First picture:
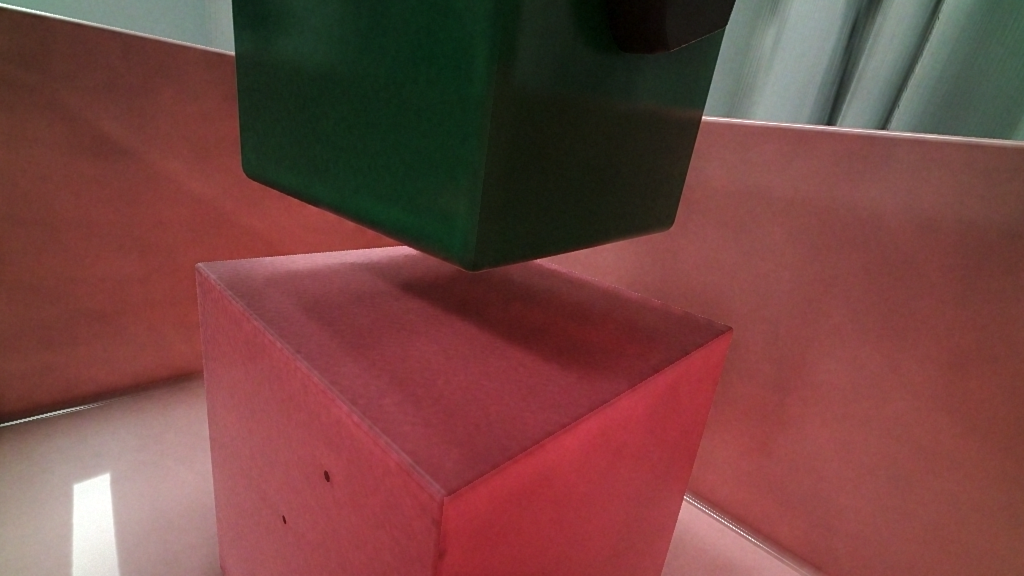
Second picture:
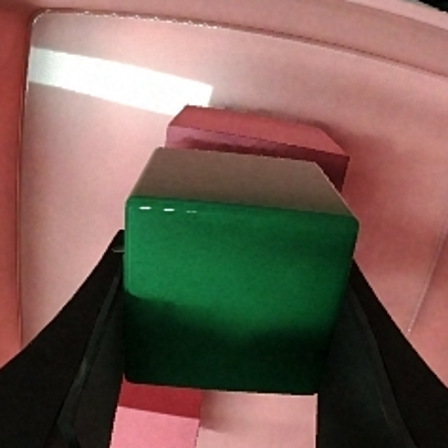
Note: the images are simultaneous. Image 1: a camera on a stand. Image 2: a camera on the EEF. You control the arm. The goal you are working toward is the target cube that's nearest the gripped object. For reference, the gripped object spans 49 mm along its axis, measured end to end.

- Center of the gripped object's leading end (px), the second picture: (228, 228)
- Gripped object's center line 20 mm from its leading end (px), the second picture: (230, 255)
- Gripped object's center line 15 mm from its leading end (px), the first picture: (481, 106)
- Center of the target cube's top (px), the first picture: (473, 294)
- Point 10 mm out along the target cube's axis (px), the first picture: (481, 230)
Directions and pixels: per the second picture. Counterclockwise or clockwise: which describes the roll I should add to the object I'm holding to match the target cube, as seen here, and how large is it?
Clockwise, 4°.
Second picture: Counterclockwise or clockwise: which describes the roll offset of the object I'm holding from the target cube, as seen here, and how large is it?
Counterclockwise, 4°.
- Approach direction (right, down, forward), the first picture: [-0.14, 0.94, 0.30]
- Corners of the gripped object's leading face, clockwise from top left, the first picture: (237, 179), (469, 180), (675, 234), (471, 281)
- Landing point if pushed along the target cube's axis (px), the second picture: (228, 215)
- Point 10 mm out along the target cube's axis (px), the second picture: (245, 235)
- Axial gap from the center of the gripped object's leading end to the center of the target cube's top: 12 mm
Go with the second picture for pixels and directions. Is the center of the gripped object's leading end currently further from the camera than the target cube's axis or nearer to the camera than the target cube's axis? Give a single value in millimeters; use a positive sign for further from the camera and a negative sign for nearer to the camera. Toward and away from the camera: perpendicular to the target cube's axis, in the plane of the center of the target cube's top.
-3
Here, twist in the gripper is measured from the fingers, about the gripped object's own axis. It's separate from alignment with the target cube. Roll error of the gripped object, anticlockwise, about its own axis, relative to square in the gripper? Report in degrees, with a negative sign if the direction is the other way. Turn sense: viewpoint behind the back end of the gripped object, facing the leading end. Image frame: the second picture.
0
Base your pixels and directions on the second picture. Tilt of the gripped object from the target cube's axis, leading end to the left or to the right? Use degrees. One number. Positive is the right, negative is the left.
-1
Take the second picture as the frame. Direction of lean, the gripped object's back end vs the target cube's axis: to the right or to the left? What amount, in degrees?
Right, 1°
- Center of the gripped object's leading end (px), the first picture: (469, 208)
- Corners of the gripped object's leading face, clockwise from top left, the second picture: (154, 145), (318, 161), (293, 301), (147, 289)
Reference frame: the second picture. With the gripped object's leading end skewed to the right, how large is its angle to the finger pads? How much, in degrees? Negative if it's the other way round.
0
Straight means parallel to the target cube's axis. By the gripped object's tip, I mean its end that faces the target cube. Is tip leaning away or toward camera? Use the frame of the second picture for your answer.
toward
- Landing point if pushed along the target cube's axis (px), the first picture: (461, 282)
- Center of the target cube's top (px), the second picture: (244, 224)
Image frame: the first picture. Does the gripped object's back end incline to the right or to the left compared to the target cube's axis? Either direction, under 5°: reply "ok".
ok
